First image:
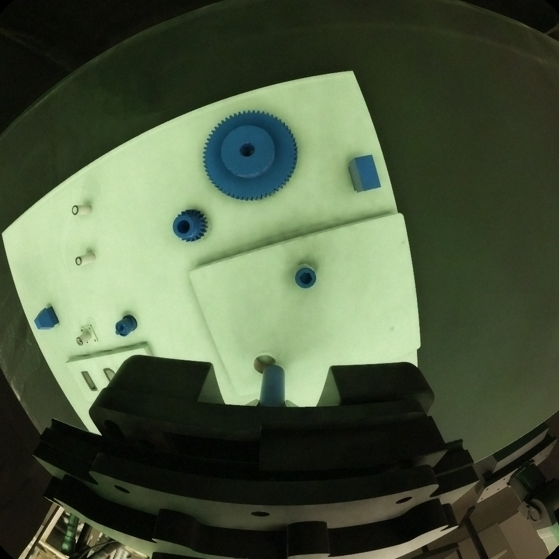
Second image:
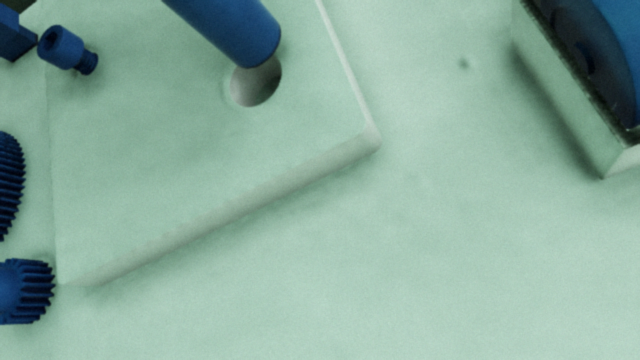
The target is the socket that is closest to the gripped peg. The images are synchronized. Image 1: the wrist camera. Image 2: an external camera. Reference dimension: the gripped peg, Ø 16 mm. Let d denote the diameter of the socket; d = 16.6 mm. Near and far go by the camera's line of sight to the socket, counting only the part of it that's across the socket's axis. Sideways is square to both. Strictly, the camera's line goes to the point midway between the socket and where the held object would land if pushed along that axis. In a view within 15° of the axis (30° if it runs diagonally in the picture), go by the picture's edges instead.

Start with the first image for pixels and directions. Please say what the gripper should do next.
Shift the gripped peg 7.1 mm left and 3.4 mm towards the camera. Then slide it straight in.

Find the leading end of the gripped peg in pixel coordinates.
(273, 373)

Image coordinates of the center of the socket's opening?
(265, 364)

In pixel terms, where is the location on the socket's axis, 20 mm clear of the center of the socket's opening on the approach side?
(263, 380)

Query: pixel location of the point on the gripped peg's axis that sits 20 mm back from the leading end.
(272, 390)

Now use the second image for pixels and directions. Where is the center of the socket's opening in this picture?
(254, 78)

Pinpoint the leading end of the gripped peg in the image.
(256, 42)

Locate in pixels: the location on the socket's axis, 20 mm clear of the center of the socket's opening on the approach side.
(209, 38)

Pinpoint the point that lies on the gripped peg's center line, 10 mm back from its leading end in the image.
(233, 20)

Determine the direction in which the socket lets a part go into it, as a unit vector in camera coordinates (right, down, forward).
[0.40, 0.26, 0.88]

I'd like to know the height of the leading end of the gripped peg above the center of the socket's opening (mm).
5.7

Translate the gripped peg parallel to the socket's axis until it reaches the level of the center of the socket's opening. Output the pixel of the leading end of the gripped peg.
(267, 53)

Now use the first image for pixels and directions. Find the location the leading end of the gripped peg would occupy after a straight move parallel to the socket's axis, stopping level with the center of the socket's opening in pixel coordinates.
(274, 369)
